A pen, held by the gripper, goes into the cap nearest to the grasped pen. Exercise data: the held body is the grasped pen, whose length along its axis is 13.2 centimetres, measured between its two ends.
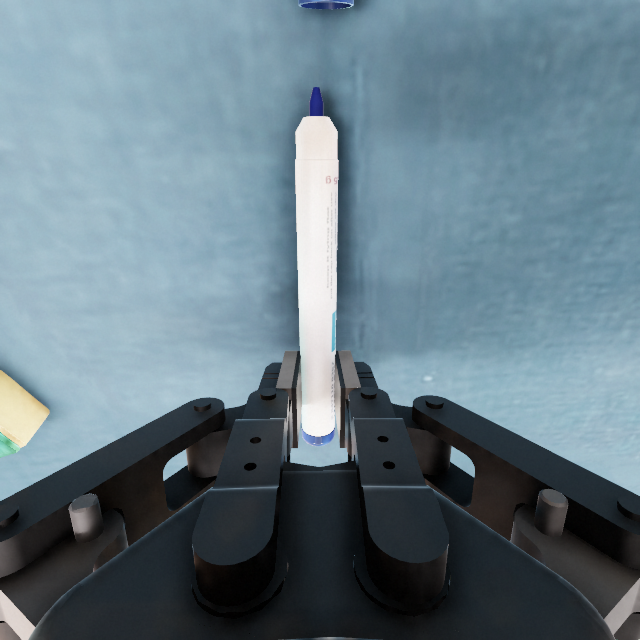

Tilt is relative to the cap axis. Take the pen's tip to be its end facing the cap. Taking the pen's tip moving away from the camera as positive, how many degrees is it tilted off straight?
10°
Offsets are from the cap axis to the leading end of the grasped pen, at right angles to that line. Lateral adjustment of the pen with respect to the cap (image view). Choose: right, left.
Right
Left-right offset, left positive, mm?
2.7 mm
